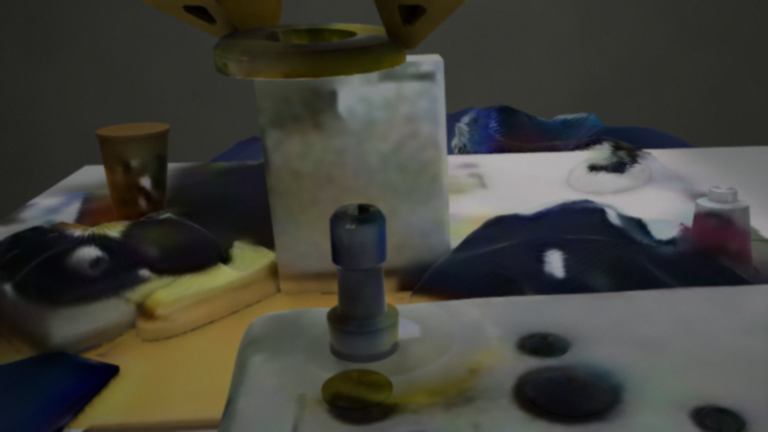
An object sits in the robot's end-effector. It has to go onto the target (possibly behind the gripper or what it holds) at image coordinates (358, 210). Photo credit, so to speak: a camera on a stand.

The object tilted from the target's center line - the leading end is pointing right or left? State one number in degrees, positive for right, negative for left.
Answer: +1

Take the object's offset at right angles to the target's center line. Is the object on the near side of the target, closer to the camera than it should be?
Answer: No

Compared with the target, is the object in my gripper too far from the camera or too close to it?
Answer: It's too far from the camera.

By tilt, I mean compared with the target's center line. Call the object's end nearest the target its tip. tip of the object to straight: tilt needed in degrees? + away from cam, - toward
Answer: -2°

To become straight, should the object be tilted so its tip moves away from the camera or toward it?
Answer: It should be tilted so its tip moves toward the camera.

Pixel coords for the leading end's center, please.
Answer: (311, 64)

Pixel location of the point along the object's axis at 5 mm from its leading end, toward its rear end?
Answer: (309, 38)

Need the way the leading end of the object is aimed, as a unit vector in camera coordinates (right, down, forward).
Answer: [0.03, 0.94, 0.34]

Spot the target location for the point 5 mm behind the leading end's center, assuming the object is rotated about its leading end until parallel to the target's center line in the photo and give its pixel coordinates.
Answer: (309, 37)

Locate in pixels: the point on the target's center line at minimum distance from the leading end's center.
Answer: (352, 66)

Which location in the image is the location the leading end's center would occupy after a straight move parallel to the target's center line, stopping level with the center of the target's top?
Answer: (319, 202)

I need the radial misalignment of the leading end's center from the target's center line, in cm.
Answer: 1.0 cm
